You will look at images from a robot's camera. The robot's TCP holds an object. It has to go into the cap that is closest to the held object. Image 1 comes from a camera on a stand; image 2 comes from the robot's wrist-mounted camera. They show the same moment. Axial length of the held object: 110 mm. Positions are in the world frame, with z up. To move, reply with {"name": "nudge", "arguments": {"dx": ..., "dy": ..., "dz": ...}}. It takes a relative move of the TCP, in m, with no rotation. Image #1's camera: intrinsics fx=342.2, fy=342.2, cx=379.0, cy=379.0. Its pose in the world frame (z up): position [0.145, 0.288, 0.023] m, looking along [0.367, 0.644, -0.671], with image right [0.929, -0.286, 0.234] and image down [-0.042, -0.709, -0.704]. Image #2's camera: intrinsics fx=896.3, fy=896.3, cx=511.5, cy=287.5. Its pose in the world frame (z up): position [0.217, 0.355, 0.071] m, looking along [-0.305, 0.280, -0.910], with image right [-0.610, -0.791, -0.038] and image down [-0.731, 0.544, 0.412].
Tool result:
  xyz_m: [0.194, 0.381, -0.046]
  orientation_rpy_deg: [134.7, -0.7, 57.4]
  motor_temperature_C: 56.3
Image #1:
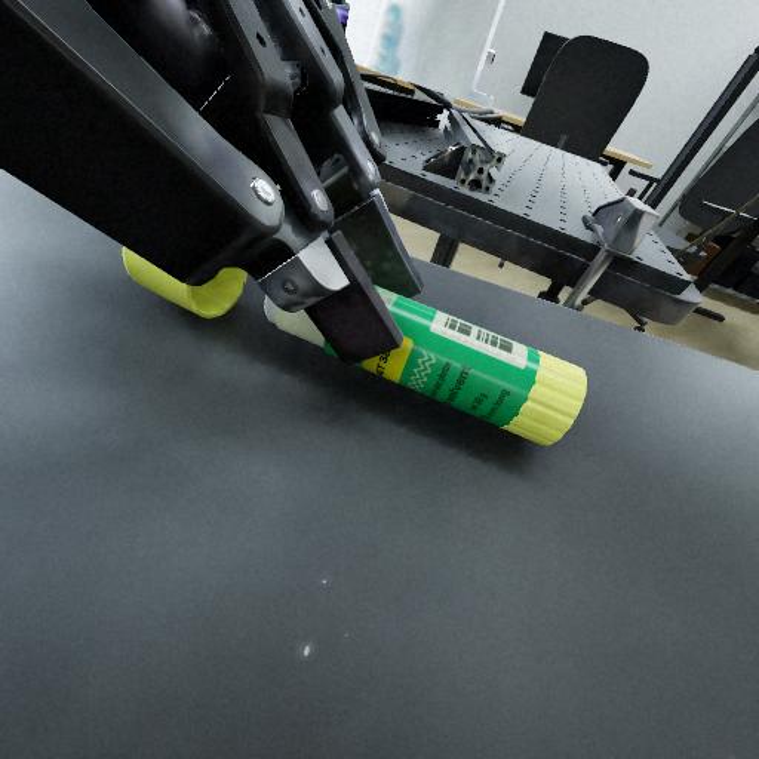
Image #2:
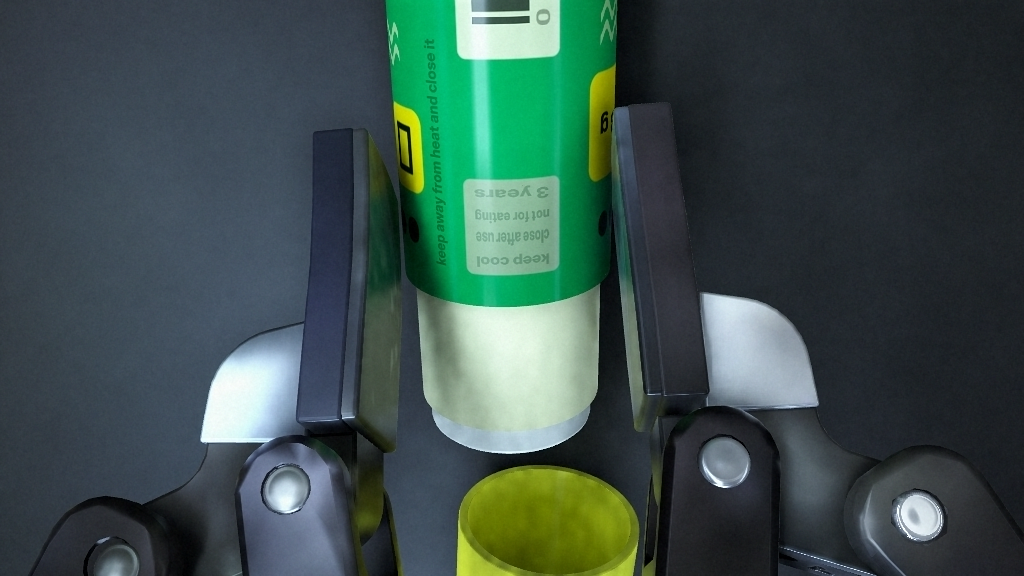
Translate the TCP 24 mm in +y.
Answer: {"name": "nudge", "arguments": {"dx": 0.000, "dy": 0.024, "dz": 0.000}}
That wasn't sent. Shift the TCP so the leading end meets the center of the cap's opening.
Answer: {"name": "nudge", "arguments": {"dx": -0.022, "dy": 0.009, "dz": -0.002}}
